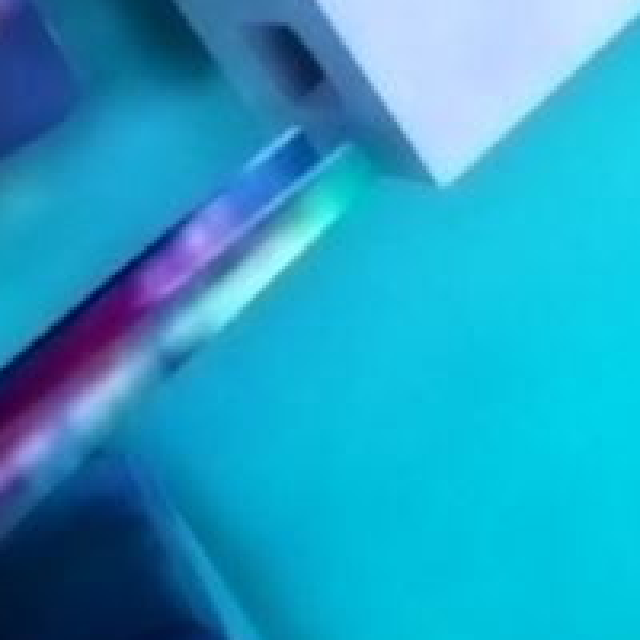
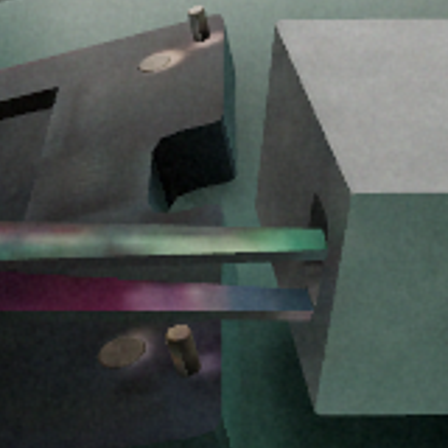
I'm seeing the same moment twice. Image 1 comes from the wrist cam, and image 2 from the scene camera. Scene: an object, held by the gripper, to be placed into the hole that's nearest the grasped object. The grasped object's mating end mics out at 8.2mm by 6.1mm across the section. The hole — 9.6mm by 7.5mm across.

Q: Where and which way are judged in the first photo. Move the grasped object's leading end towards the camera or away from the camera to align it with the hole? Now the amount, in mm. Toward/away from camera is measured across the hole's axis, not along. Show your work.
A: The first photo: leading end at (335,150), hole at (290,66)
The second photo: leading end at (317,275), hole at (315,248)
Let g be the gap along the axis, d the offset away from the first photo's camera, and s the offset downward in the first photo
s ≈ 6.4 mm
In the first photo it looks 1.4 mm out along the axis: 0.95 g + 0.32 d - 0.01 s = 1.4
In the second photo it looks 2.5 mm across the axis (down is positive): 0.99 d + 0.16 s = 2.5
Solving: g = 1.0 mm, d = 1.5 mm
Answer: towards, 1.5 mm
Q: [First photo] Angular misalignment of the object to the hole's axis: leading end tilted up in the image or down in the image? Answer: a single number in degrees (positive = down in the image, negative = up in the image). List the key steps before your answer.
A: Leading end at (335,150)
20 mm back along its center line: (126,340)
If it were straight, that would be at (124,338)
The difference has a component of 2.8 px down in the image
At about 14.51 px/mm, that's 2.8 / 14.51 = 0.2 mm
Its back end leans asin(0.2 / 20) = 1° that way, so its leading end points up in the image
Answer: -1
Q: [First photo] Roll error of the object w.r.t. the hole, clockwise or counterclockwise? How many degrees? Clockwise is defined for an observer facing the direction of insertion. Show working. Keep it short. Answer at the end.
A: Across its leading end, its midline runs from (324,132) to (346,168)
Matched to the hole, that would run from (322,132) to (347,168)
So it's rolled about 6° clockwise
Answer: clockwise, 6°
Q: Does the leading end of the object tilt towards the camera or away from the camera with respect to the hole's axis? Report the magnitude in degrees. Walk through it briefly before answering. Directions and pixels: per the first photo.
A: If it were straight, the object would be seen about 72° from end-on
It's seen about 71° from end-on
Its back end leans 72 - 71 = 1° towards the camera, so its leading end points away from the camera
Answer: away, 1°
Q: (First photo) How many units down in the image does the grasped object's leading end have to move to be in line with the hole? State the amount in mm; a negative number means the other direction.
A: -6.4
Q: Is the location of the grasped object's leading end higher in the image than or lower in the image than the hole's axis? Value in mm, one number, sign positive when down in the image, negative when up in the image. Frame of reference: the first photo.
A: 6.4
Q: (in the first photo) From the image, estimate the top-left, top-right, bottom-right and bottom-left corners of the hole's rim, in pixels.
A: (232,21), (292,24), (352,113), (289,104)
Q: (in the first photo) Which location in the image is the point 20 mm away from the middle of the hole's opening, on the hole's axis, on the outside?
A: (76,256)
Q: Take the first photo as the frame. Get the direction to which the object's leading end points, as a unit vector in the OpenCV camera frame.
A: [0.73, -0.67, 0.11]
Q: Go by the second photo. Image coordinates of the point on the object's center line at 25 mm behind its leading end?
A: (47,273)
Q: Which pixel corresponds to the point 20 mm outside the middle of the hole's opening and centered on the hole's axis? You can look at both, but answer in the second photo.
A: (110,249)
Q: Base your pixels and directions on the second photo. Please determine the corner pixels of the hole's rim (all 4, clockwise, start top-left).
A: (314,185), (329,222), (315,310), (302,271)
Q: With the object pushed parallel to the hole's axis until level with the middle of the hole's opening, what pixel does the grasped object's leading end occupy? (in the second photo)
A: (328,275)
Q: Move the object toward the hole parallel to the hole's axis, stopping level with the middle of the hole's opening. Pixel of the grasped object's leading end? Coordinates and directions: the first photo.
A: (346,140)
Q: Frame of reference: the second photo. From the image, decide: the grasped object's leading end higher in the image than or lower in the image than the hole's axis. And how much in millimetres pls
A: lower, 2.5 mm
